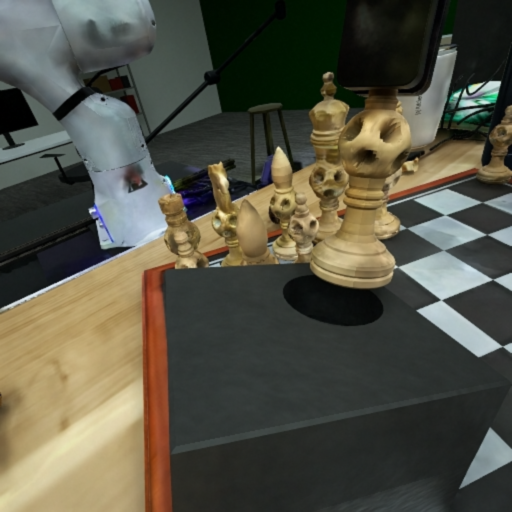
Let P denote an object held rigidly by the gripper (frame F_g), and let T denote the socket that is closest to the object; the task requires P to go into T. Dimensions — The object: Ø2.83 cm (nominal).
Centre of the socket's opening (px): (331, 296)
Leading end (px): (349, 272)
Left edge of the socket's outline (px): (284, 286)
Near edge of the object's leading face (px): (346, 288)
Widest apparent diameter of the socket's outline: 103 px
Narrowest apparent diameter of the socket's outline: 47 px
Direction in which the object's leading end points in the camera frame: [-0.04, 0.93, 0.36]
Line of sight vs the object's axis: 68°
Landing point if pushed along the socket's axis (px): (345, 288)
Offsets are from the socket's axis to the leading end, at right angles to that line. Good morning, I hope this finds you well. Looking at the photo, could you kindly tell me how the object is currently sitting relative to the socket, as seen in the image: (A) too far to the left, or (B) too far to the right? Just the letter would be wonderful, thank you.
B
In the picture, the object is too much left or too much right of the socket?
Too much right
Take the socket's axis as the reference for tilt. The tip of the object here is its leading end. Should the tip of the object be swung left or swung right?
It should be swung left.
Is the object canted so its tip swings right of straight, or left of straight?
Right
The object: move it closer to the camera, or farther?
Closer
